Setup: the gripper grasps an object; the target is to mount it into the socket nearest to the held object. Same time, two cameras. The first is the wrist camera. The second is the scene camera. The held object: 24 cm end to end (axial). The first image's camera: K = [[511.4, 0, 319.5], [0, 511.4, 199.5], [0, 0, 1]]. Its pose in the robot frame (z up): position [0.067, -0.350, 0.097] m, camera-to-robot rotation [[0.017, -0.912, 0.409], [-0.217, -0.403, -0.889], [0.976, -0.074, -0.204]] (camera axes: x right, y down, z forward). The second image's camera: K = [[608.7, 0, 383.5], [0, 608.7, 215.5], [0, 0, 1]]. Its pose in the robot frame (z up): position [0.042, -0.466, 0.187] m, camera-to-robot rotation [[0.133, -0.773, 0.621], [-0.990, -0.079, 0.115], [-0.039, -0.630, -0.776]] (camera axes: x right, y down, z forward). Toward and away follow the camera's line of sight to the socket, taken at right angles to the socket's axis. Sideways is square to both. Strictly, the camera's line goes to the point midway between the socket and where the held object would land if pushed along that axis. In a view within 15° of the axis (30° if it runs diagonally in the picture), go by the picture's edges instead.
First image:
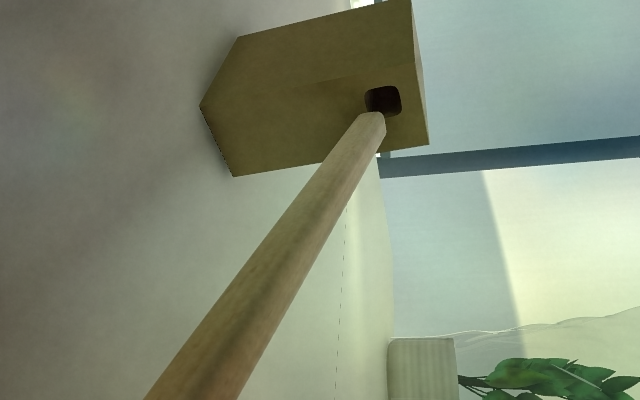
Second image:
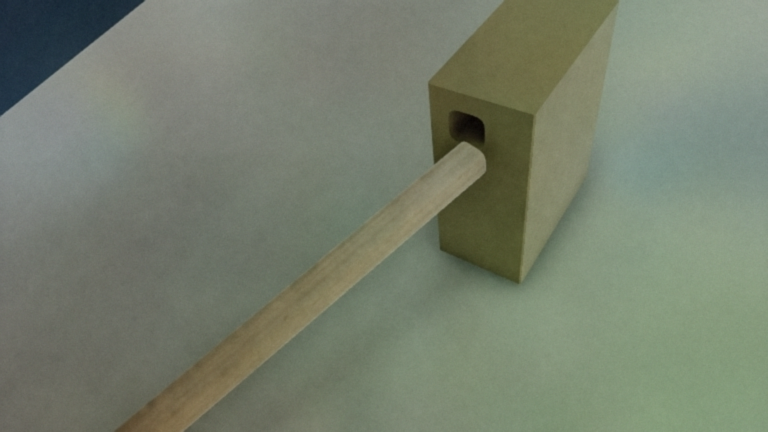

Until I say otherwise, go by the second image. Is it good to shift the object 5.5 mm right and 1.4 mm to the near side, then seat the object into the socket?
Not yet. That move goes the wrong way. Swing the object's rear end 11 deg right and 13 deg to the near side, pivoting on its leading end. Move the object 5.5 mm left and 1.4 mm to the near side. Then slide it straight in.
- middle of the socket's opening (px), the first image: [383, 102]
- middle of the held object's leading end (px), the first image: [372, 124]
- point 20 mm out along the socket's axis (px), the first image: [381, 143]
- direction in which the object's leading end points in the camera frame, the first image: [0.29, -0.43, 0.86]
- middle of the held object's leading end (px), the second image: [474, 156]
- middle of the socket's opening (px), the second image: [466, 129]
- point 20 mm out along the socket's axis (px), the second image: [422, 183]
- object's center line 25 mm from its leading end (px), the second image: [396, 222]
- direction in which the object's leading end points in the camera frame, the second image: [0.74, -0.61, 0.28]
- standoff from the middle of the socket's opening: 3.6 mm
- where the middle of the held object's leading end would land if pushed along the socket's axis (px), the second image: [482, 146]
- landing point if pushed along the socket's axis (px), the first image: [372, 118]
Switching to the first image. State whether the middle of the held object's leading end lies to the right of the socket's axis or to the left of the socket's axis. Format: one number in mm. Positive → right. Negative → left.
-2.7
